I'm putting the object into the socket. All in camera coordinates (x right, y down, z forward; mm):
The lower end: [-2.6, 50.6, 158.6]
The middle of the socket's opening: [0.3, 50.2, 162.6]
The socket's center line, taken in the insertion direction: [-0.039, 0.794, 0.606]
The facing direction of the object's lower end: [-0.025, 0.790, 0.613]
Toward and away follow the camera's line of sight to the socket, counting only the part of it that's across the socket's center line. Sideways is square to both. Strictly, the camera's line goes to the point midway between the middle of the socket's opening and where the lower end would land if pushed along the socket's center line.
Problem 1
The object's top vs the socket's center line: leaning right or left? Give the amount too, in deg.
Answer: Left, 1°
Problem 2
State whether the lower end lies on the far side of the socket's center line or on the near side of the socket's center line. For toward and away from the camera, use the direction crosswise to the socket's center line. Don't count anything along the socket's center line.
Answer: Near side
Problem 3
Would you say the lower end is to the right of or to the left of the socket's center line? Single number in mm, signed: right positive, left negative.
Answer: -2.9
